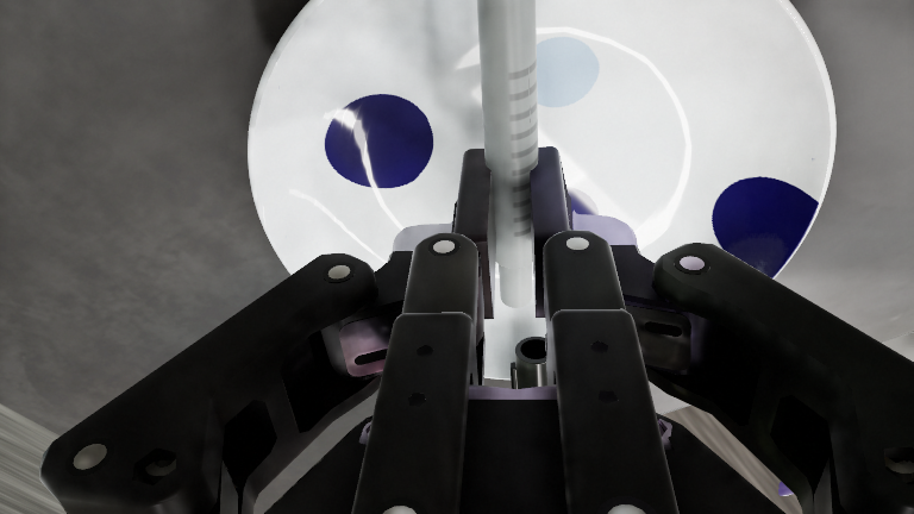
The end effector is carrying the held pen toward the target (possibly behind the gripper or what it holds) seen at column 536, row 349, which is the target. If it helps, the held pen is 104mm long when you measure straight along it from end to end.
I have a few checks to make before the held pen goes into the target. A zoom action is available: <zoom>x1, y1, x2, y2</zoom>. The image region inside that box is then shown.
<zoom>400, 160, 670, 430</zoom>
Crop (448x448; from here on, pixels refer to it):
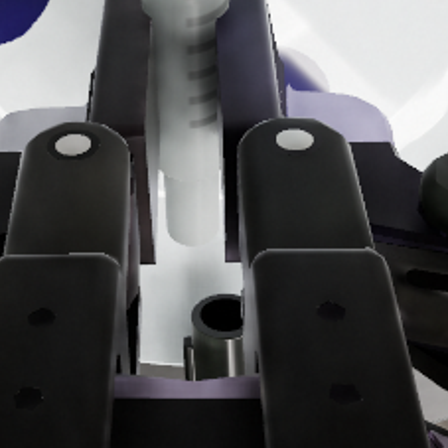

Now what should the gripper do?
Tilt the held pen's back end 16.3° to the far side, pivoting on its leading end. Move the held pen 5.1 mm right and 2.2 mm to the far side. Then guide it straight in.

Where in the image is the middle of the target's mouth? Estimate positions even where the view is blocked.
x=225, y=314

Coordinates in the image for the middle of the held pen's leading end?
x=192, y=225

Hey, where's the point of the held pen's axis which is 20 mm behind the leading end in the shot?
x=189, y=144

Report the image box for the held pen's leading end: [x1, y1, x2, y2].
[166, 204, 219, 246]

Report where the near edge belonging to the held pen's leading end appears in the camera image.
x=193, y=246

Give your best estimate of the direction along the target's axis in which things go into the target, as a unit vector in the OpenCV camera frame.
[0.08, 0.84, 0.54]

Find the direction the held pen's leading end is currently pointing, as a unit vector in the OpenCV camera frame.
[0.08, 0.65, 0.75]

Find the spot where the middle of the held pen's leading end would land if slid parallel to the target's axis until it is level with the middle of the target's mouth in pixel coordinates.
x=196, y=323

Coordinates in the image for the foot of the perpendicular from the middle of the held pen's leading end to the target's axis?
x=223, y=216
